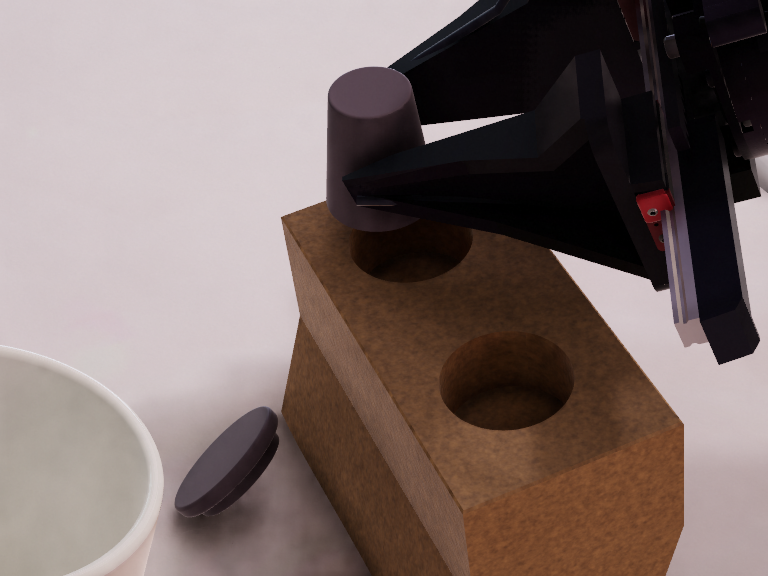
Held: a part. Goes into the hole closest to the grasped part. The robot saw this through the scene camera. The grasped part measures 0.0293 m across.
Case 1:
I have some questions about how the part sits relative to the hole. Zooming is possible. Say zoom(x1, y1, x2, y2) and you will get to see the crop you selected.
zoom(200, 30, 520, 350)
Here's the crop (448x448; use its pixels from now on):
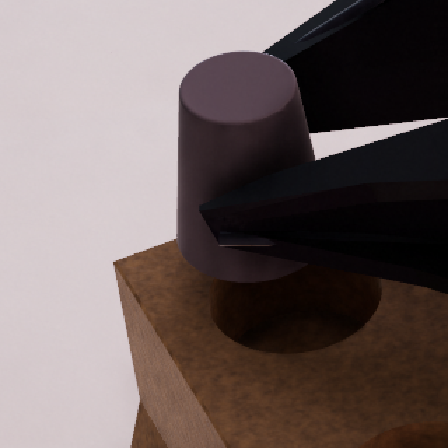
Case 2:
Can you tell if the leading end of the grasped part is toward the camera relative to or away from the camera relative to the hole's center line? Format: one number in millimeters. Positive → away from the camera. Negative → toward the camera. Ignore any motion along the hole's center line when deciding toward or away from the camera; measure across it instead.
7.3
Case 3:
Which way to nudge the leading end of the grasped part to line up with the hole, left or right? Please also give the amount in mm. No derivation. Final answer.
6.1 mm right
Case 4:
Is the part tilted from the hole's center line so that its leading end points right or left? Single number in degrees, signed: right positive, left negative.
-1
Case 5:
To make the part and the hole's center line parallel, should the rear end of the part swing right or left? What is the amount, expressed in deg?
1° left
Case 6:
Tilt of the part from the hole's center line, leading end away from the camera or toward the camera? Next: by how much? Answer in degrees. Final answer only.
0°
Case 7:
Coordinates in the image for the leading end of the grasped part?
(253, 230)
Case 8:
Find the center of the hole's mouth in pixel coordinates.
(294, 292)
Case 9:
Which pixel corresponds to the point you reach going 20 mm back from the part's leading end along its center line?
(244, 148)
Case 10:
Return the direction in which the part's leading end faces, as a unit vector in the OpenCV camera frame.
[0.08, 0.71, 0.69]
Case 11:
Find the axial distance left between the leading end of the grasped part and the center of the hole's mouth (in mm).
10.7
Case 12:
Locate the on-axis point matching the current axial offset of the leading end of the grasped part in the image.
(289, 250)
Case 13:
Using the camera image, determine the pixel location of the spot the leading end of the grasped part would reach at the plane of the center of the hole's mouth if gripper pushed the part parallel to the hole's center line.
(259, 272)
